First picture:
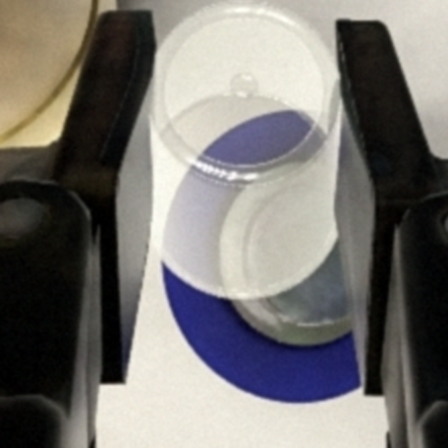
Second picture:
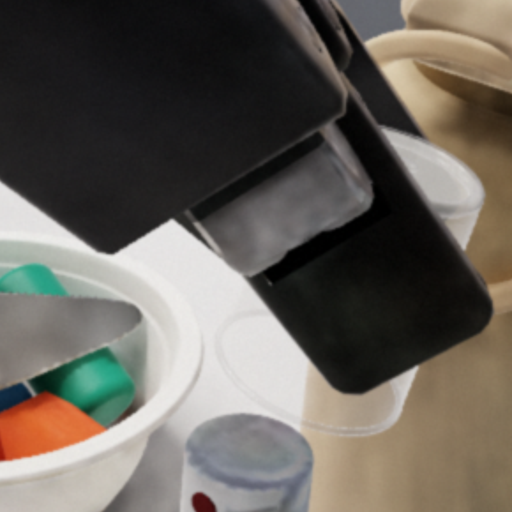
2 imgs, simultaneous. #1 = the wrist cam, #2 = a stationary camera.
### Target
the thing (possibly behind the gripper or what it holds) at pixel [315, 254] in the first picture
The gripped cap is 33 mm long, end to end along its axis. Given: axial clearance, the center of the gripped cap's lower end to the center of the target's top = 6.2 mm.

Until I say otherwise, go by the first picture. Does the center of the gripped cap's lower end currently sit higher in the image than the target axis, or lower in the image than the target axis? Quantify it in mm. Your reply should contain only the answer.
8.2 mm higher
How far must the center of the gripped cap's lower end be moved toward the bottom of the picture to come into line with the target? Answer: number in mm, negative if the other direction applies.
8.2
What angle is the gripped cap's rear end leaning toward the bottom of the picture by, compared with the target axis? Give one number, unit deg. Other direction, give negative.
-16
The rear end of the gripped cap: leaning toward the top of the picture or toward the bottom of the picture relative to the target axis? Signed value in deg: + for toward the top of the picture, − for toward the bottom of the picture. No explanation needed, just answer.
16
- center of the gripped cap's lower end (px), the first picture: (242, 188)
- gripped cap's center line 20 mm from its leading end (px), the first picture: (243, 131)
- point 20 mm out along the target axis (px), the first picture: (327, 258)
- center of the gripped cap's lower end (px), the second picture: (307, 372)
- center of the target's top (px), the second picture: (248, 449)
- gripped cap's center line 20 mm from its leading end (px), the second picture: (365, 251)
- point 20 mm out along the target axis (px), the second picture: (259, 324)
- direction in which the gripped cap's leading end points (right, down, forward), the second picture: [-0.27, 0.77, 0.58]
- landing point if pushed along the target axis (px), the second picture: (303, 408)
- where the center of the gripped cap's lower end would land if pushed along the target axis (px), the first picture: (242, 190)
